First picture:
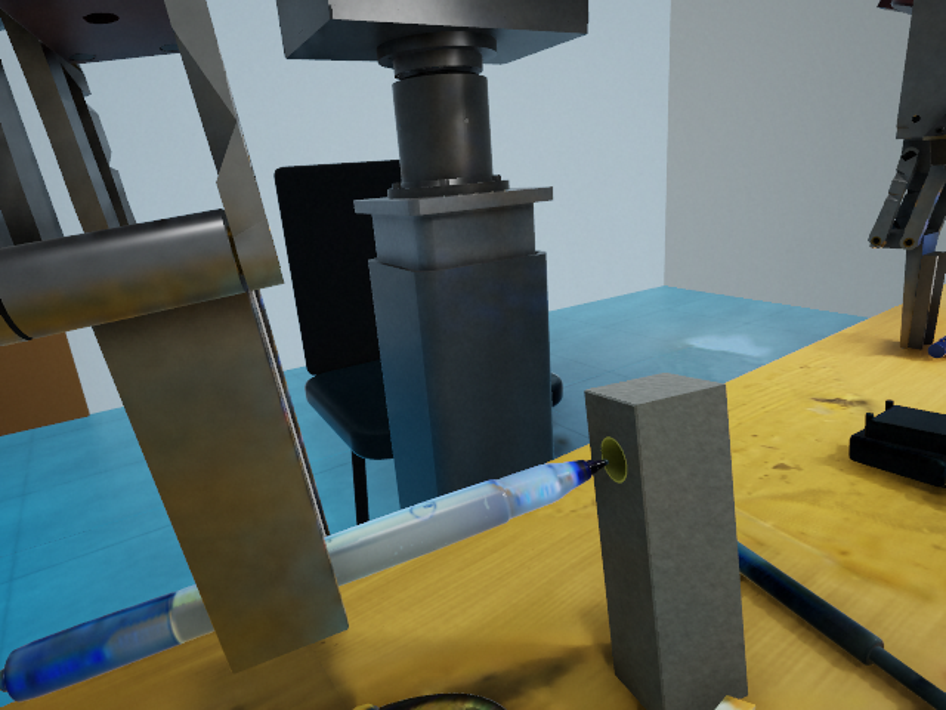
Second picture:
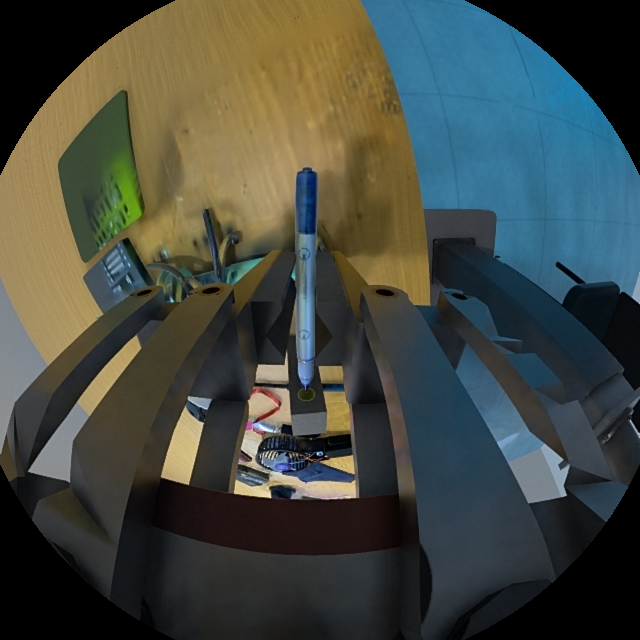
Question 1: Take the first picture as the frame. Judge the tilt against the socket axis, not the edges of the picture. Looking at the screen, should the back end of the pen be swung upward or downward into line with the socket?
upward
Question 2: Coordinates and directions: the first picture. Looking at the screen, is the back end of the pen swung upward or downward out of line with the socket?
downward
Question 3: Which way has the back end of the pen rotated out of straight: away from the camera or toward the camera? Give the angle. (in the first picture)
Away from the camera, 3°
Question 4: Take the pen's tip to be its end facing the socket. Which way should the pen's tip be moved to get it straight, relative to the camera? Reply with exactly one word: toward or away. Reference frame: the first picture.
away
